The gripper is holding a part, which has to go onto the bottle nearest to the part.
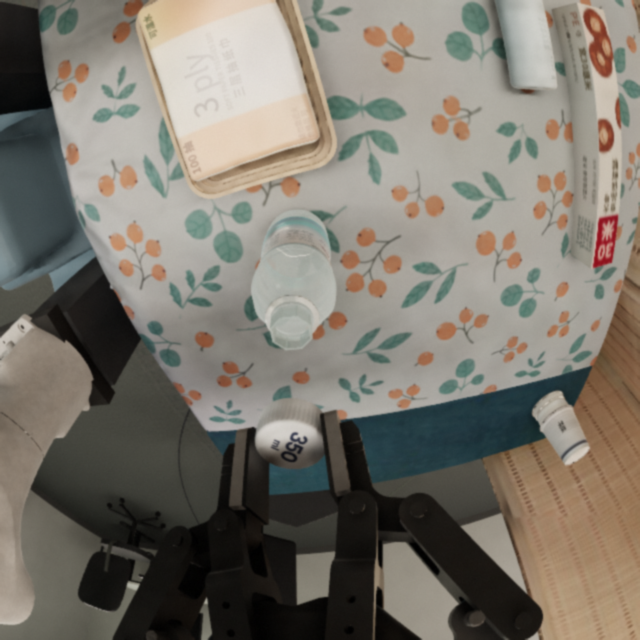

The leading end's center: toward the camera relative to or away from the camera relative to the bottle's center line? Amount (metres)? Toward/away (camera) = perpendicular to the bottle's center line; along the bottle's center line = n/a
Away, 0.007 m
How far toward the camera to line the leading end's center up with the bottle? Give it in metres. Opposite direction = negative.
0.007
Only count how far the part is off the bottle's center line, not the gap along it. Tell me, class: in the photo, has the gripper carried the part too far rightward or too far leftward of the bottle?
It has carried it too far rightward.
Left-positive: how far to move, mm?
2 mm
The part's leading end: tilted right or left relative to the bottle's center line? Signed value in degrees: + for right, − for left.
4
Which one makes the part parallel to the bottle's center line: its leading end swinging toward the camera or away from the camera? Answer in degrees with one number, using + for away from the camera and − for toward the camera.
-10
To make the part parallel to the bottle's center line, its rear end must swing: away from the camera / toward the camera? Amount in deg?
Away, 10°
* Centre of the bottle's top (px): (291, 333)
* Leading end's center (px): (293, 423)
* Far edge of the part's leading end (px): (291, 446)
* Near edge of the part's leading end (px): (294, 397)
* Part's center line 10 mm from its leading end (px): (291, 440)
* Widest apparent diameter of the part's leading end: 68 px
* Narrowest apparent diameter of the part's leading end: 49 px
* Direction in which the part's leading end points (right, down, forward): [0.01, -0.41, 0.91]
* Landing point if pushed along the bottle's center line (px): (295, 343)
